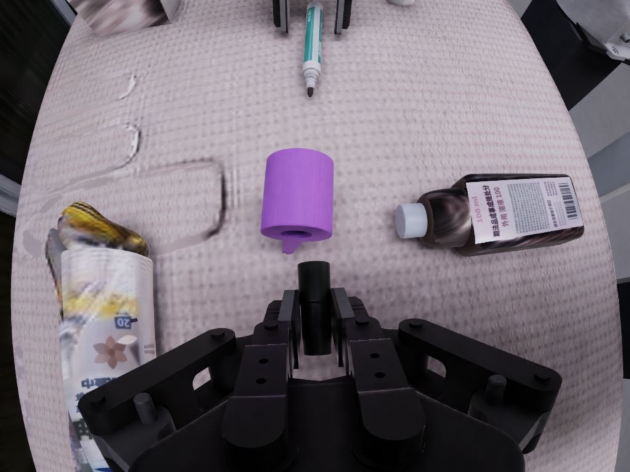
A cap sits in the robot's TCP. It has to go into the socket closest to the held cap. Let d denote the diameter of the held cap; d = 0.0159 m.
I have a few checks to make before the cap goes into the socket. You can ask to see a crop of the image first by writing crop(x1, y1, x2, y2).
crop(200, 170, 410, 380)
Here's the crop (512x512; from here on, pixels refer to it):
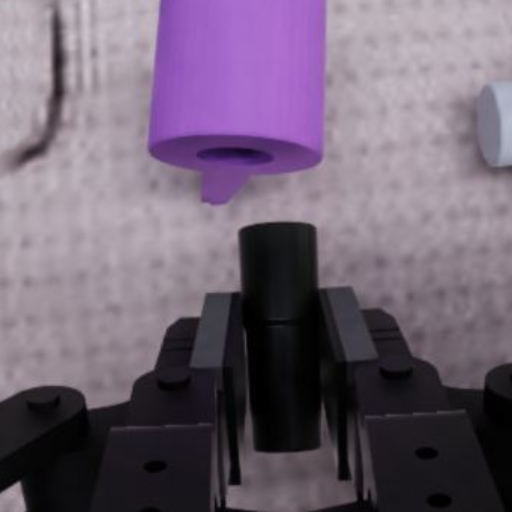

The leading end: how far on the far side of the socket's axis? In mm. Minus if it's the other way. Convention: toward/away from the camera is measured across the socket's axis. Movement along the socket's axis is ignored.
-7.4

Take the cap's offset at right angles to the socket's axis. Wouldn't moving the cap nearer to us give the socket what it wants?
No

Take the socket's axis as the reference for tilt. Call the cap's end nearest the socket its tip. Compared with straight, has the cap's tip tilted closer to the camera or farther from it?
Farther from the camera.

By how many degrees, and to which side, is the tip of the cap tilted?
5° to the left

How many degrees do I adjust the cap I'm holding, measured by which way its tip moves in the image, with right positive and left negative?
5°

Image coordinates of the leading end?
x=277, y=229

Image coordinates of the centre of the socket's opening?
x=235, y=156

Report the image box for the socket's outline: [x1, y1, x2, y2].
[196, 147, 274, 165]

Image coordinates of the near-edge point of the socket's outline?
x=234, y=147

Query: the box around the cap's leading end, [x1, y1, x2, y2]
[237, 220, 316, 236]

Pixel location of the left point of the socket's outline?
x=196, y=155

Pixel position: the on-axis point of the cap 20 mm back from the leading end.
x=282, y=329

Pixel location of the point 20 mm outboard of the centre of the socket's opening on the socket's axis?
x=230, y=250

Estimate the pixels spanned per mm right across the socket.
4.7

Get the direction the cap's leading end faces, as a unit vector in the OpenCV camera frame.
[-0.05, -0.96, 0.28]

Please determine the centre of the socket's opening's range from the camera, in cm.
16.8 cm

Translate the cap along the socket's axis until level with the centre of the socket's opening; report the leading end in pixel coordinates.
x=279, y=150

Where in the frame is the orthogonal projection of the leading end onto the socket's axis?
x=231, y=232

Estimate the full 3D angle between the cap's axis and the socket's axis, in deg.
6°
